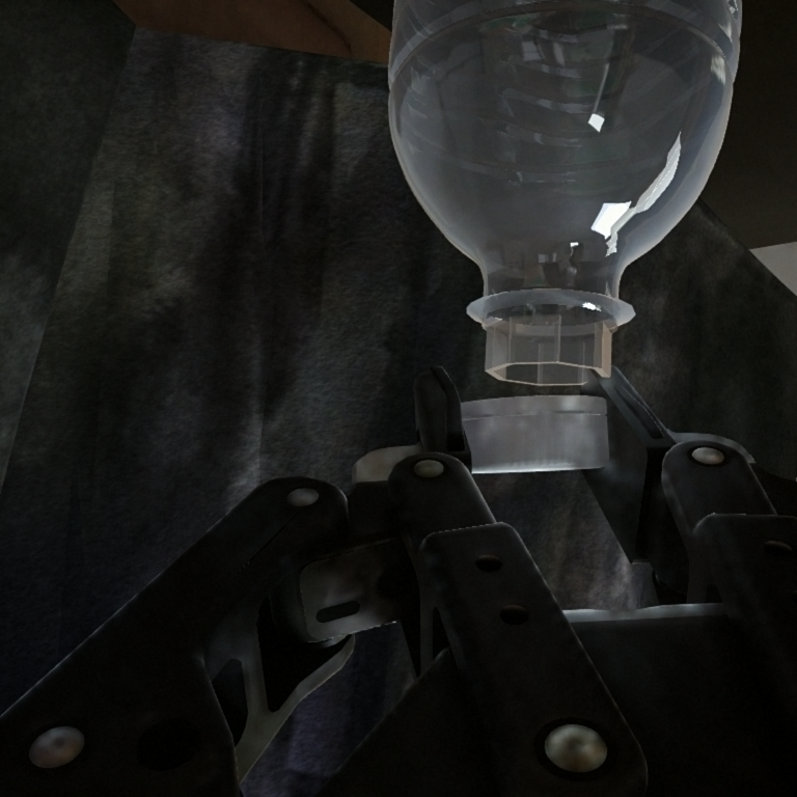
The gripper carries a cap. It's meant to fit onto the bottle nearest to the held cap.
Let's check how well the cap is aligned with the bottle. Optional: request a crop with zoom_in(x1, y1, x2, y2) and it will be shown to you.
zoom_in(350, 220, 640, 510)
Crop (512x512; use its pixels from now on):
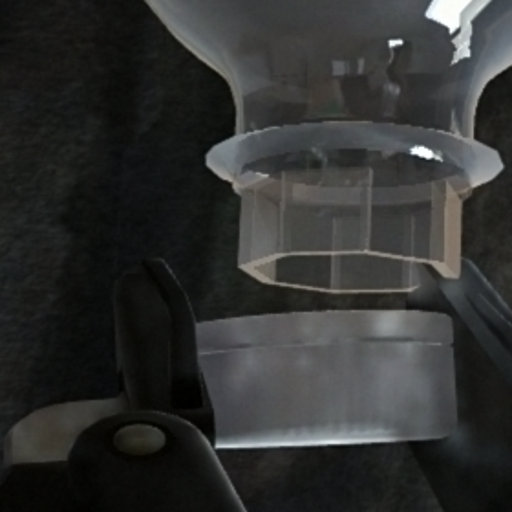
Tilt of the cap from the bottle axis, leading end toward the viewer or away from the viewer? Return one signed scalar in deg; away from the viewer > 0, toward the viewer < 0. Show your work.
Leading end at (310, 324)
10 mm back along its center line: (315, 421)
If it were straight, that would be at (306, 421)
The difference has a component of 0.8 px away from the viewer
At about 1.02 px/mm, that's 0.8 / 1.02 = 0.8 mm
Its back end leans asin(0.8 / 10) = 5° that way, so its leading end points toward the viewer
So: -5
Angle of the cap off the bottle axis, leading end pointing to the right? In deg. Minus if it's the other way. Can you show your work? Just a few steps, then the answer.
Leading end at (310, 324)
10 mm back along its center line: (315, 421)
If it were straight, that would be at (306, 421)
The difference has a component of 8.7 px to the right
At about 9.82 px/mm, that's 8.7 / 9.82 = 0.9 mm
Its back end leans asin(0.9 / 10) = 5° that way, so its leading end points to the left
So: -5
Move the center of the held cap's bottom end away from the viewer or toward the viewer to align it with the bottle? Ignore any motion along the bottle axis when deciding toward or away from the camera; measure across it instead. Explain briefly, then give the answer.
Leading end at (310, 324), bottle at (349, 273)
Gap along the axis ≈ 6.2 mm
Pushed straight on, it lands at (312, 266)
Its miss has a component of 6.0 px toward the viewer
Scale that way ≈ 1.92 px/mm
Offset = 6.0 / 1.92 = 3.1 mm
So: Away
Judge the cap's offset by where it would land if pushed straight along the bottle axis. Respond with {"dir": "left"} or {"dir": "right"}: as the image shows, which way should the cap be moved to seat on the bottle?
{"dir": "right"}
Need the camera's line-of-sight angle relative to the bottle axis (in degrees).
79°
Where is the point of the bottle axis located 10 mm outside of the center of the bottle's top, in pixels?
(346, 367)
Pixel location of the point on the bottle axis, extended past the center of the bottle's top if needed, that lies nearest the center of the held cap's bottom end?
(347, 331)
